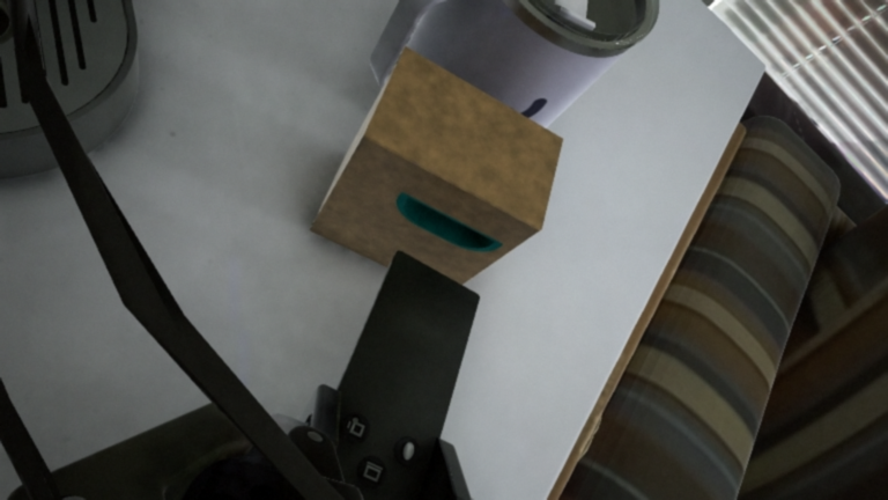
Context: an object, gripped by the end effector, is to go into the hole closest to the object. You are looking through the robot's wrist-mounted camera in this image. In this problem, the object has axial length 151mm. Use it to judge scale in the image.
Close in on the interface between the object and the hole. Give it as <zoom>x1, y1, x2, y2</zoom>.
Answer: <zoom>280, 90, 690, 500</zoom>
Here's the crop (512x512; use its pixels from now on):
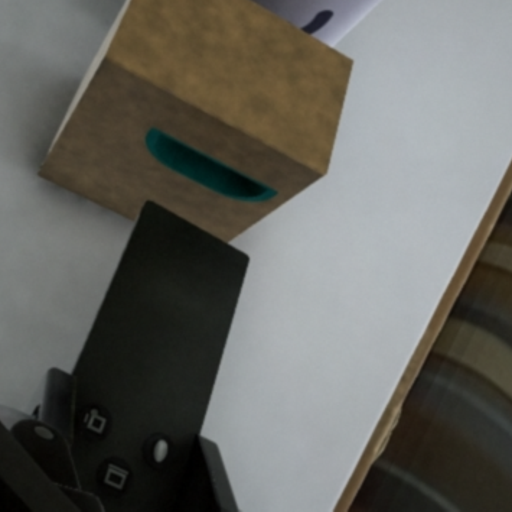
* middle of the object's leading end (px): [190, 236]
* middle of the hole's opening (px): [205, 171]
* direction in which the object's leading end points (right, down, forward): [0.27, -0.73, 0.63]
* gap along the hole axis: 1.80 cm
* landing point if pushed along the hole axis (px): [206, 190]
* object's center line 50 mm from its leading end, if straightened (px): [140, 387]
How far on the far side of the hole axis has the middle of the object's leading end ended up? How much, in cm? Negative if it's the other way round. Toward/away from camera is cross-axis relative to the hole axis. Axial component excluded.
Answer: 1.11
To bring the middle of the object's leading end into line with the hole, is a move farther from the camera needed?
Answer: no
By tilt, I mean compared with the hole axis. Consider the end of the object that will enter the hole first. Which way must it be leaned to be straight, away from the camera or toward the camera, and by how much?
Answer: Toward the camera, 9°
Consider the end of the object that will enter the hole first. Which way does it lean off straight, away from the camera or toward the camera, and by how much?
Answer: Away from the camera, 9°
